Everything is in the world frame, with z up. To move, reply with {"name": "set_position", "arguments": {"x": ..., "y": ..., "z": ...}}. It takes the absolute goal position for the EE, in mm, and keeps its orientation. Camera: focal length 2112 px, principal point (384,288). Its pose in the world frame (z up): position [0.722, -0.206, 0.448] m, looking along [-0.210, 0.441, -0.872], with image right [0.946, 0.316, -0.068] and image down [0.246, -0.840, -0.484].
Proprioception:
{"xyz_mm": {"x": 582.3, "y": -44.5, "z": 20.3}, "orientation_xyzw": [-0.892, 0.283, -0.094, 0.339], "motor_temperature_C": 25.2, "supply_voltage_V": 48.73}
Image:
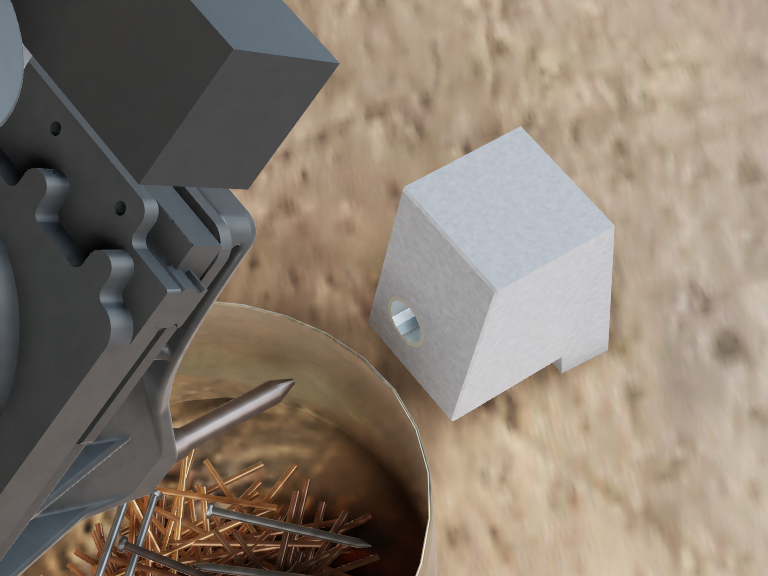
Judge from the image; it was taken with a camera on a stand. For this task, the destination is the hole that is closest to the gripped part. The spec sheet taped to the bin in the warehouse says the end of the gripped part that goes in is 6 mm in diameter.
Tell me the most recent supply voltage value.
48.73 V

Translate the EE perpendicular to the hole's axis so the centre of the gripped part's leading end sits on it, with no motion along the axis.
{"name": "set_position", "arguments": {"x": 587.3, "y": -45.6, "z": 27.8}}
